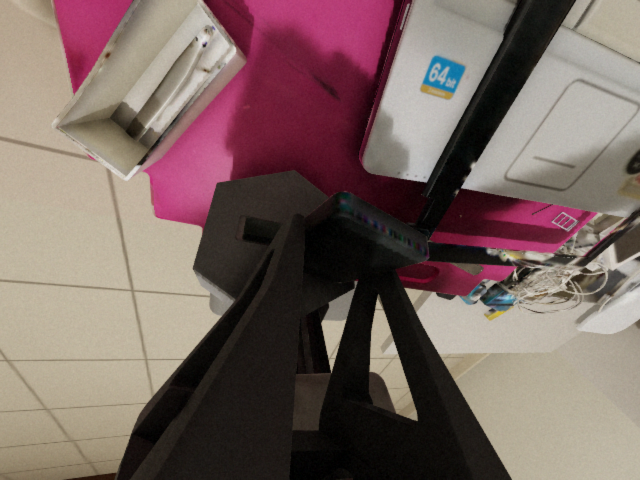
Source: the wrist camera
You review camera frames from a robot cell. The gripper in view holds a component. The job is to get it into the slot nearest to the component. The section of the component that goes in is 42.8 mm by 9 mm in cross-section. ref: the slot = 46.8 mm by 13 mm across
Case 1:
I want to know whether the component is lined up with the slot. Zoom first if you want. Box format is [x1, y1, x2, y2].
[160, 160, 430, 430]
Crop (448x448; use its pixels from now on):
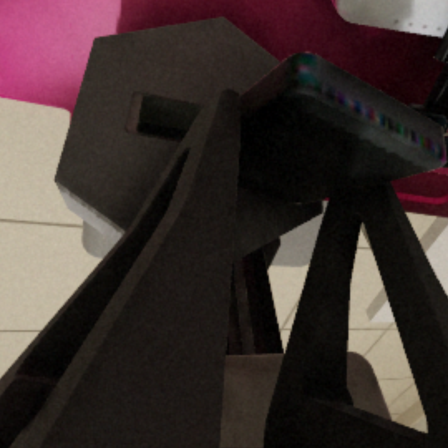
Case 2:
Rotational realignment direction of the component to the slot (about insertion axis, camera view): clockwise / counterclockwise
counterclockwise
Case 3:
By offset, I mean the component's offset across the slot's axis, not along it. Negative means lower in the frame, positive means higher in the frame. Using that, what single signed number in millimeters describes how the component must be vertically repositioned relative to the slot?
+17.1 mm
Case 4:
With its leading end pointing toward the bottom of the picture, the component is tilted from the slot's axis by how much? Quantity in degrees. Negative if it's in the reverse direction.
-1
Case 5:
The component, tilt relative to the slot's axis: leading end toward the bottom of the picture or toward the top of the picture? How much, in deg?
up, 1°
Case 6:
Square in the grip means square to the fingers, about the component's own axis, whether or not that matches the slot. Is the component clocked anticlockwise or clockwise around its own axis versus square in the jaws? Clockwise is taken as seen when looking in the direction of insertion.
anticlockwise
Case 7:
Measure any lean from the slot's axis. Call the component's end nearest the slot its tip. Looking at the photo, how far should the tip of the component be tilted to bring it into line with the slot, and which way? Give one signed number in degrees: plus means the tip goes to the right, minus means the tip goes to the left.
11°
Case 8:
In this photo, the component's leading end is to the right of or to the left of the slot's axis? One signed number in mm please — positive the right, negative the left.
10.4
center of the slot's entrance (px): (212, 127)
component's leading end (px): (246, 175)
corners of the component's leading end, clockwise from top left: (188, 141), (299, 180), (297, 206), (181, 169)
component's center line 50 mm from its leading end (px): (368, 118)
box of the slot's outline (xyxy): [135, 95, 277, 156]
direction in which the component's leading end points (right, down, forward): [-0.54, 0.32, 0.78]
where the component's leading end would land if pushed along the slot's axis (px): (240, 180)
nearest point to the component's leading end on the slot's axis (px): (216, 120)
